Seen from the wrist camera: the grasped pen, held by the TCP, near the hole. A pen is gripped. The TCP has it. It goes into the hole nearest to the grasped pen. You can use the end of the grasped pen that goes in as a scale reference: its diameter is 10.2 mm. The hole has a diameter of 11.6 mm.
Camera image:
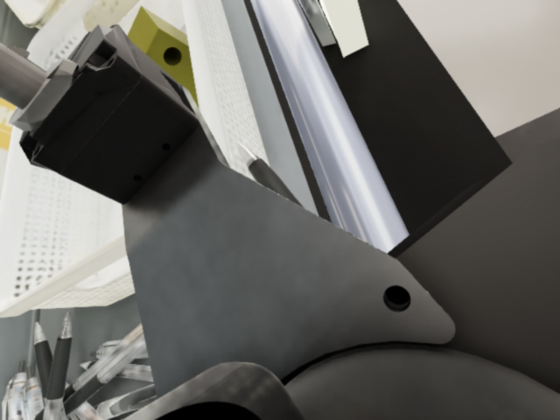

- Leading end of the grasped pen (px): (237, 142)
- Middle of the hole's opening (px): (172, 56)
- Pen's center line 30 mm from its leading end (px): (272, 185)
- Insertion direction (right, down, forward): [-0.50, -0.68, 0.53]
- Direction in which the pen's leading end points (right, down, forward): [-0.59, -0.74, 0.32]
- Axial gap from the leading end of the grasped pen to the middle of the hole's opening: 9.4 cm
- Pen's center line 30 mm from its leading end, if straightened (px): (265, 181)
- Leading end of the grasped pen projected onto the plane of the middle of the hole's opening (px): (175, 59)
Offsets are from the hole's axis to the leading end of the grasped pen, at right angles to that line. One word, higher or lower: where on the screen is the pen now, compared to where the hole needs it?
lower
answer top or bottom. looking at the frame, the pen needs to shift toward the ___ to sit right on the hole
top
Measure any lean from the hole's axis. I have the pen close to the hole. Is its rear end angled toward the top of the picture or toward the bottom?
Bottom
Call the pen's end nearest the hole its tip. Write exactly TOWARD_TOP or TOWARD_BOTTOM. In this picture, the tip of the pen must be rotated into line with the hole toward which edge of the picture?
TOWARD_BOTTOM
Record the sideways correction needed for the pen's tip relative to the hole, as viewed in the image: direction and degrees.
Right, 7°
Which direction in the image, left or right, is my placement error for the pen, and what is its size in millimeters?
Right, 1 mm
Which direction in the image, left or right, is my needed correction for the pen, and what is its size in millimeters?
Left, 1 mm
